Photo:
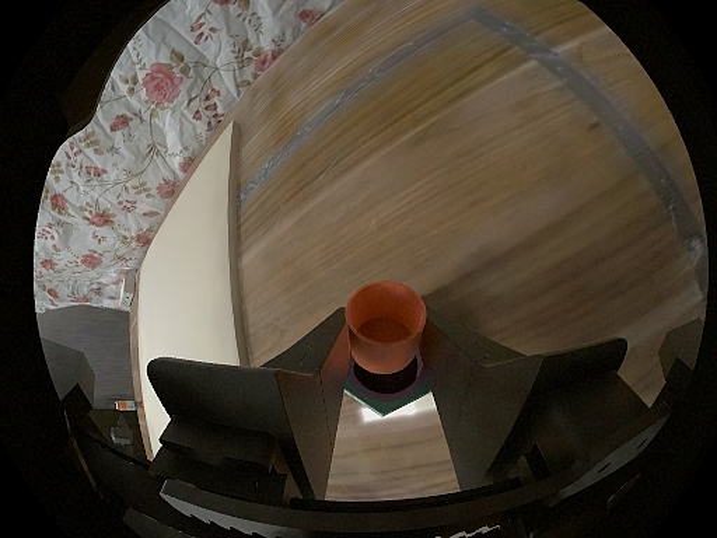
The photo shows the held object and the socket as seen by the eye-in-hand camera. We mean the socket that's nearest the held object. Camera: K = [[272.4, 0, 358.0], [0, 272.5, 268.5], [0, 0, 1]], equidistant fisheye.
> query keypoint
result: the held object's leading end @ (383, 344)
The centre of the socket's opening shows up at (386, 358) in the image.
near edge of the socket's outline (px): (383, 393)
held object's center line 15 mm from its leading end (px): (384, 325)
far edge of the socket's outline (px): (389, 325)
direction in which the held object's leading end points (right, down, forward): [0.03, 0.70, 0.71]
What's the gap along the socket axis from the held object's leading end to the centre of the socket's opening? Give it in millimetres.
Hard to tell from nearly end-on: roughly 3 to 17 mm. A look from the side would help.
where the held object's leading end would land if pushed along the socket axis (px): (383, 349)
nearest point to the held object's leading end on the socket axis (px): (387, 354)
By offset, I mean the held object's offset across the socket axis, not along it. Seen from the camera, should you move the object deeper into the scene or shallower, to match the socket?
Shallower
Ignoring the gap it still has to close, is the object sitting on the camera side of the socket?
No
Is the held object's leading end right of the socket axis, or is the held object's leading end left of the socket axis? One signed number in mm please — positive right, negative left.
-2.1
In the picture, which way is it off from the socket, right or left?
left
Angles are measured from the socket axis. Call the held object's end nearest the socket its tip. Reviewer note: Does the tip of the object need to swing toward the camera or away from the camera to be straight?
The tip needs to swing 11° away from the camera.
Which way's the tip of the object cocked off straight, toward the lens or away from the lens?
Toward
